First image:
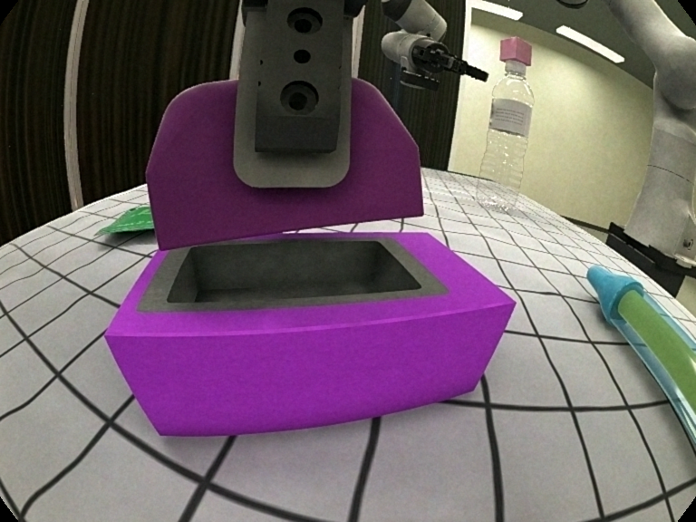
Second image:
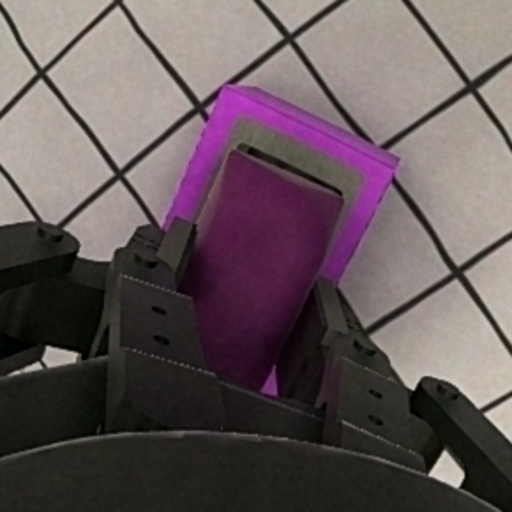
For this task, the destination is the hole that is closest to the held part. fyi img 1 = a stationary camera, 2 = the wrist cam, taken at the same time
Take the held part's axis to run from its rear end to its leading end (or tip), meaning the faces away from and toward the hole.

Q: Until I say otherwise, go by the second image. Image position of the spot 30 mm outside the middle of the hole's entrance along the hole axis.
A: x=216, y=295
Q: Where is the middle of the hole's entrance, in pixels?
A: x=245, y=267
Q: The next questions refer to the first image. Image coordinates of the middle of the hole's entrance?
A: x=293, y=265
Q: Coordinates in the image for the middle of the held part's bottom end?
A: x=290, y=224
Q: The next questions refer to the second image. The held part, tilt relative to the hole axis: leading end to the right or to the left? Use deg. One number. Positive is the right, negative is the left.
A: -16
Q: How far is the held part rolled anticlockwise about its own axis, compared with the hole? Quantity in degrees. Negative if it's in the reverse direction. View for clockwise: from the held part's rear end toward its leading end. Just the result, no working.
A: 1
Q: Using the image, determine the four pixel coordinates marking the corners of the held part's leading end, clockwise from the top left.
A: x=229, y=145, x=336, y=192, x=244, y=392, x=142, y=353
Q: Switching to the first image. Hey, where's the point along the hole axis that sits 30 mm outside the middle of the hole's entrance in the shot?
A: x=296, y=155
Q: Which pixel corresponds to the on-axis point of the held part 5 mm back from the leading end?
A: x=288, y=205
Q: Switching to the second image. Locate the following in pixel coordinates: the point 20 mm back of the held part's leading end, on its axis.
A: x=238, y=295
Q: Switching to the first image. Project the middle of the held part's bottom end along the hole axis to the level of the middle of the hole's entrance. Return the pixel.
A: x=289, y=265
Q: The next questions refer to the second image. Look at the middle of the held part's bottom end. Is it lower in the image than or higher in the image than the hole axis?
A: Higher
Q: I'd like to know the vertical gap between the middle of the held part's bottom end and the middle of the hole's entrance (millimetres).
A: 11.9 mm
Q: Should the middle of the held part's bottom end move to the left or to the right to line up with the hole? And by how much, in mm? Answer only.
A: Left, 0.5 mm
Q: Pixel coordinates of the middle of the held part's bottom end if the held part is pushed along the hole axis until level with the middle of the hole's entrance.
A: x=247, y=264
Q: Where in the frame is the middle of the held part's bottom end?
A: x=236, y=274
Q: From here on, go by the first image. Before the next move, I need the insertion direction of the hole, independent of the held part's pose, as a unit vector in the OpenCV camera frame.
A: [-0.09, 0.90, 0.43]
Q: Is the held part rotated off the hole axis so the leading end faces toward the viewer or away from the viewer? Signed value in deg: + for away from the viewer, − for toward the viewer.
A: -13
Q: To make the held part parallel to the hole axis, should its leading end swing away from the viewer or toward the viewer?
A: Away
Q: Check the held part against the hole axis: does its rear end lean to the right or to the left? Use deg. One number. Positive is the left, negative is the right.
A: 8
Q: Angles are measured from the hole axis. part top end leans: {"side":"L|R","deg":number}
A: {"side":"L","deg":8}
